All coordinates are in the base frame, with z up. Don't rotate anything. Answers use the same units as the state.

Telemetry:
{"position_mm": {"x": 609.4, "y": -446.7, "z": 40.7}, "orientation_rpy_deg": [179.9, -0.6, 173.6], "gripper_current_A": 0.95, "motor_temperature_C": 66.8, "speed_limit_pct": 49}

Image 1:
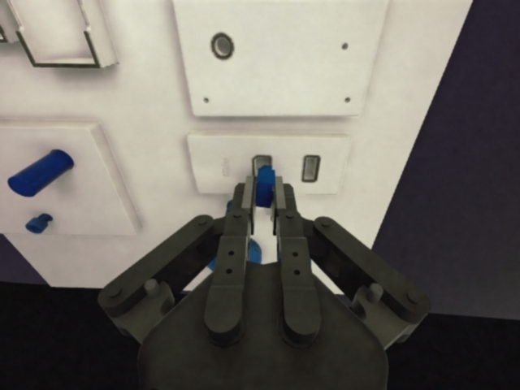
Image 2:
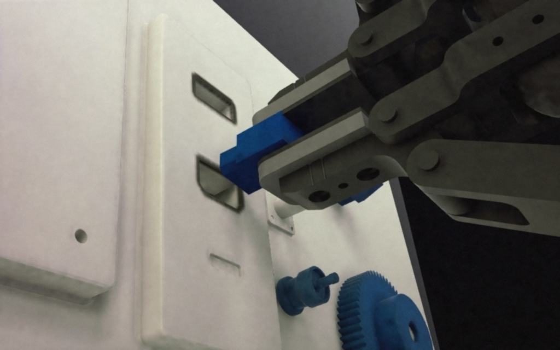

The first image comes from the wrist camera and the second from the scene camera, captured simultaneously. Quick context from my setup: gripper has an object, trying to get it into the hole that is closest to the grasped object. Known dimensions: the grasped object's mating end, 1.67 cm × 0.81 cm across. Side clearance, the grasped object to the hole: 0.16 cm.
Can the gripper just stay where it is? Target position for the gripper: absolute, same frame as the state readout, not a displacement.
{"x": 609.4, "y": -446.7, "z": 40.7}
